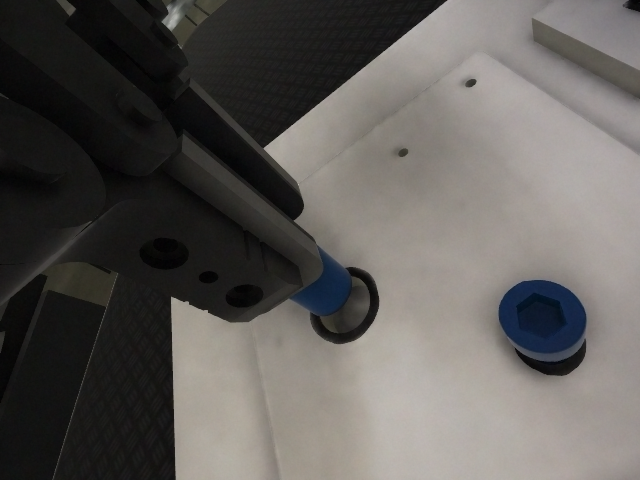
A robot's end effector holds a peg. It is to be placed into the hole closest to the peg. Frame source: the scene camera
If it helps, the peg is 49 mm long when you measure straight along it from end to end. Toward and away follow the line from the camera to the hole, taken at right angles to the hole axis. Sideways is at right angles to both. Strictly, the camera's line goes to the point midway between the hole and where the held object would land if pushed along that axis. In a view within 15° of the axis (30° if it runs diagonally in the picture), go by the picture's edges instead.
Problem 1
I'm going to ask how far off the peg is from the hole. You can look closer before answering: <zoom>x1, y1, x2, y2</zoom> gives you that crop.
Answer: <zoom>300, 200, 430, 330</zoom>
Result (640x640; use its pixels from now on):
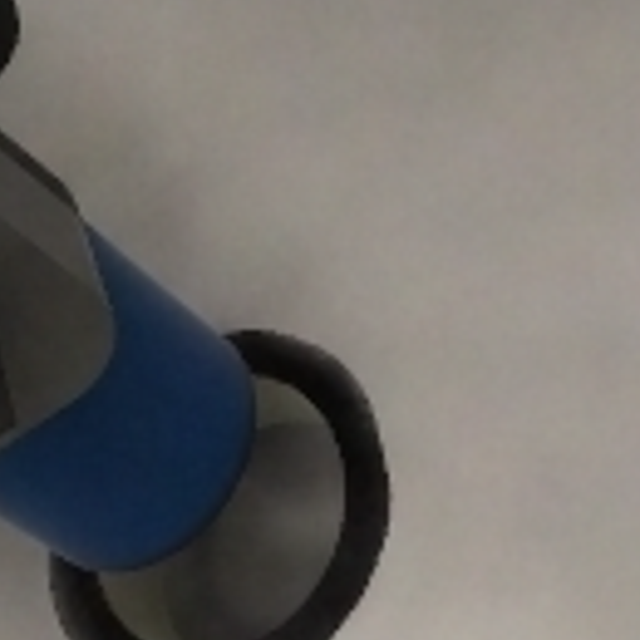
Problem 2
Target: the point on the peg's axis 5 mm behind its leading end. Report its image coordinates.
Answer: (95, 411)
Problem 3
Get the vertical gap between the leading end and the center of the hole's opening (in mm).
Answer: 4 mm
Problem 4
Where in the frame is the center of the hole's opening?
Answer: (211, 508)
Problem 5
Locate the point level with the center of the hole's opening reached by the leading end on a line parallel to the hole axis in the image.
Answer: (182, 470)
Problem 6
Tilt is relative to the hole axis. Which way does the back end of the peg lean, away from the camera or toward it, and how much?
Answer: Away from the camera, 6 degrees.
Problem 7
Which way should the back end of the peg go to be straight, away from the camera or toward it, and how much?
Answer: Toward the camera, 6 degrees.
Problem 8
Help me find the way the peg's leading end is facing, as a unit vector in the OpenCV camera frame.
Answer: [0.57, 0.49, 0.66]
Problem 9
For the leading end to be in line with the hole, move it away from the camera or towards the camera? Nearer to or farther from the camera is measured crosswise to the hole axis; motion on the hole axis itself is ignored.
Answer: towards
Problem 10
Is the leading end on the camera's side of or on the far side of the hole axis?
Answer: far side
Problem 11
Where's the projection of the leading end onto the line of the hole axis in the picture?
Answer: (173, 485)
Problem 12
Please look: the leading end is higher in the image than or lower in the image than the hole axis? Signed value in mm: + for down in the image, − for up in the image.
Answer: -1
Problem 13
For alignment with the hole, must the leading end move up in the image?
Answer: no
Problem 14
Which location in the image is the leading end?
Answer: (145, 446)
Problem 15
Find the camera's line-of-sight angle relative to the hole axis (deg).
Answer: 34°
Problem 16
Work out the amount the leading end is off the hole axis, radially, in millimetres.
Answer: 3 mm
